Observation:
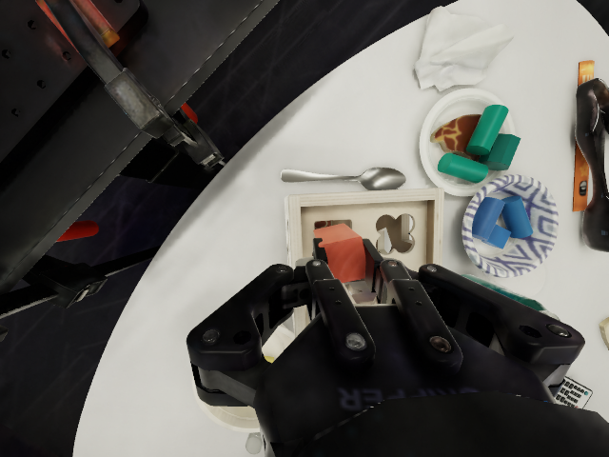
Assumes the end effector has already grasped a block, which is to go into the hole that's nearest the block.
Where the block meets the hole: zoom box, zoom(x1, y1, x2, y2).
zoom(280, 200, 380, 300)
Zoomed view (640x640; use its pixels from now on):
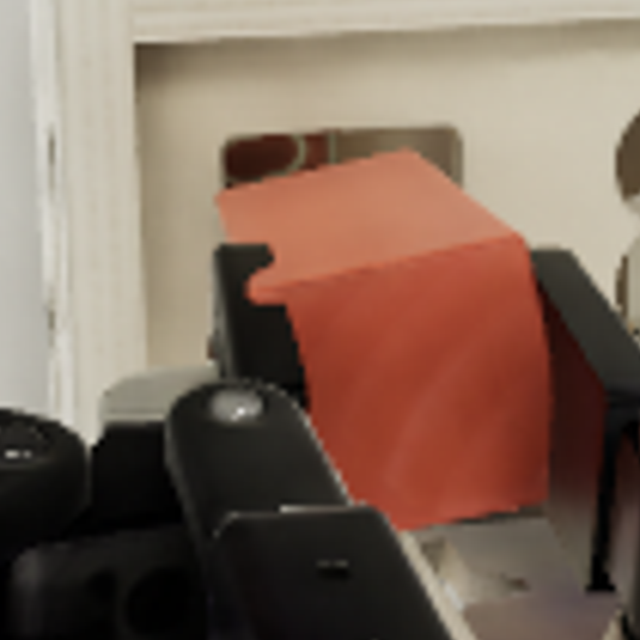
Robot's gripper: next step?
Tilt the block's back end 5 degrees right and 3 degrees up in the image, pivoting on its leading end. Turn it 11 degrees clockwise, as seen from its back end. Then push it straight in.
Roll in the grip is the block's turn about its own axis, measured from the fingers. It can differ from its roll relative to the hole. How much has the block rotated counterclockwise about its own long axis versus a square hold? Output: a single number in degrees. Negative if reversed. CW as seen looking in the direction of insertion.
13
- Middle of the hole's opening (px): (344, 251)
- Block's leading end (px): (334, 266)
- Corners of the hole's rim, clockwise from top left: (220, 136), (459, 123), (464, 361), (229, 378)
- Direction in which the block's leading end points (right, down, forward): [-0.01, -0.16, 0.99]
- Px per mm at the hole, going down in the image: 6.9
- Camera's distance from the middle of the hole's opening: 21.4 cm
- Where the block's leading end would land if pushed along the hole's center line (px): (331, 263)
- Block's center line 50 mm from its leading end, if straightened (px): (438, 345)
